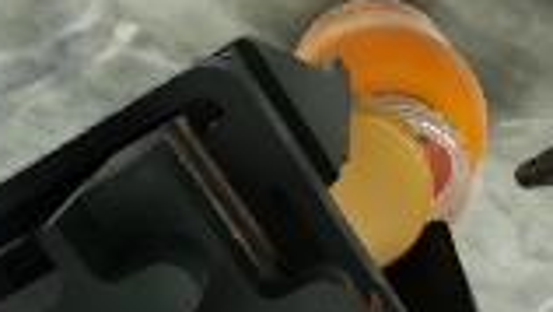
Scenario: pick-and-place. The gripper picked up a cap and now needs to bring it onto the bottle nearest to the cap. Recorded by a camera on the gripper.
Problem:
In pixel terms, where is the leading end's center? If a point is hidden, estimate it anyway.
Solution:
(340, 175)
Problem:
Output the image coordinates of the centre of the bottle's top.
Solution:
(398, 192)
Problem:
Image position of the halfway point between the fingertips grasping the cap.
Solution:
(340, 172)
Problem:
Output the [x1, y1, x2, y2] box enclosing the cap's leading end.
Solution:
[253, 90, 426, 255]
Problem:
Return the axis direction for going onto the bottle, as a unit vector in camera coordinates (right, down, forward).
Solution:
[-0.01, -0.23, 0.97]
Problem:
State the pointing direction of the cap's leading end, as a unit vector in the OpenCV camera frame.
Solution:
[-0.05, -0.20, 0.98]
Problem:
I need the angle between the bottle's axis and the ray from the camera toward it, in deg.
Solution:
24°
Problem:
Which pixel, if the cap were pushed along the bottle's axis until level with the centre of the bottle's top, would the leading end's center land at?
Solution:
(340, 167)
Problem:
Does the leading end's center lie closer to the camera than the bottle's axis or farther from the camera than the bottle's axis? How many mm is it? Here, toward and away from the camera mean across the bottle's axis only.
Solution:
closer, 8 mm
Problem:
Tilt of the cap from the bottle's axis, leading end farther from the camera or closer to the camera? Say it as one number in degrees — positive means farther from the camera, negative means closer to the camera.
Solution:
1
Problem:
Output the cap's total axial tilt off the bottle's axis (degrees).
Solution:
3°
